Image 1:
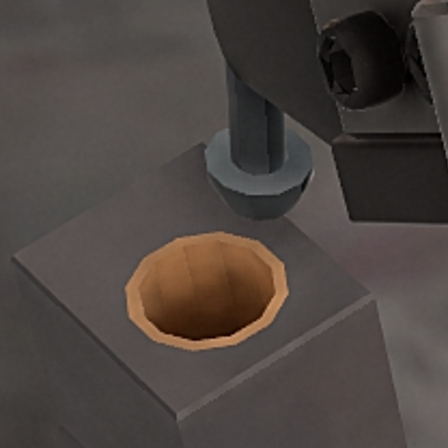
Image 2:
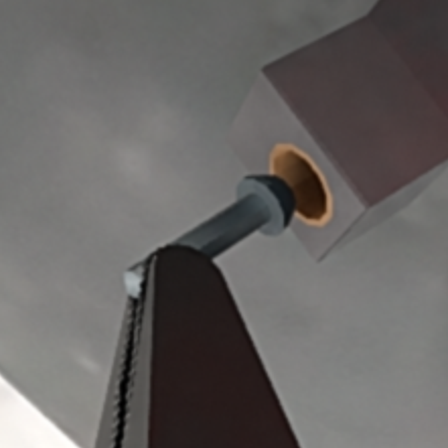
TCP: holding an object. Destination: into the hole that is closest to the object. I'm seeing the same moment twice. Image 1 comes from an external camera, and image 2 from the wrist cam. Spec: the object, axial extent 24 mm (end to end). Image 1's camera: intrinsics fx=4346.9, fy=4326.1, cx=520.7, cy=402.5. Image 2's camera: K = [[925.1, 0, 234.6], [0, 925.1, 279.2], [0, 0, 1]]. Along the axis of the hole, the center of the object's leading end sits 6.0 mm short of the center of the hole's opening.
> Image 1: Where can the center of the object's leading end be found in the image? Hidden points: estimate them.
[261, 198]
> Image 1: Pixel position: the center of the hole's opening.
[206, 290]
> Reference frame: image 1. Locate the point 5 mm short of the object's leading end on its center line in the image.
[258, 144]
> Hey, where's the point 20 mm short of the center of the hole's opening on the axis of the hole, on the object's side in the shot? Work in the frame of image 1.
[152, 79]
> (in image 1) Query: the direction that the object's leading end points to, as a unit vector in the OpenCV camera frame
[0.00, 0.69, 0.73]
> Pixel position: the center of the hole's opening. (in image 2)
[299, 185]
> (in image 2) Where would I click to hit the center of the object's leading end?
[281, 193]
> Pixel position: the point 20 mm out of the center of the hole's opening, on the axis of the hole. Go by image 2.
[170, 260]
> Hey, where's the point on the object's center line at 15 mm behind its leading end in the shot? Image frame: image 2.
[188, 253]
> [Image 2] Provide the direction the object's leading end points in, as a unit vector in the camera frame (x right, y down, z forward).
[0.69, -0.48, 0.54]
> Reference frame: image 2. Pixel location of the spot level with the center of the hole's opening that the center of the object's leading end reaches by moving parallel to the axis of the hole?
[319, 171]
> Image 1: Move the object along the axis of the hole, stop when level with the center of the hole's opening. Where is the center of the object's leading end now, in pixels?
[275, 259]
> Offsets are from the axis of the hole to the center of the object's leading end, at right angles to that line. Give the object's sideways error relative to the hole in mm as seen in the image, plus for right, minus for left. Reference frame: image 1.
+5 mm
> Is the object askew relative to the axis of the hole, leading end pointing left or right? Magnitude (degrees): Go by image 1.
left, 7 degrees
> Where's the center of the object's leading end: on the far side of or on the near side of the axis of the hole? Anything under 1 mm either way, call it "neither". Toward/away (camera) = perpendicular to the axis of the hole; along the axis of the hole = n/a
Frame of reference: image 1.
far side
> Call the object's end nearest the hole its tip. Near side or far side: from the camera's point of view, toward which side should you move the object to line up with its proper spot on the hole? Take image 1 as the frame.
Near side
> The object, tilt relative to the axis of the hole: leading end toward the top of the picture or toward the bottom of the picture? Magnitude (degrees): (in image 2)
up, 2 degrees
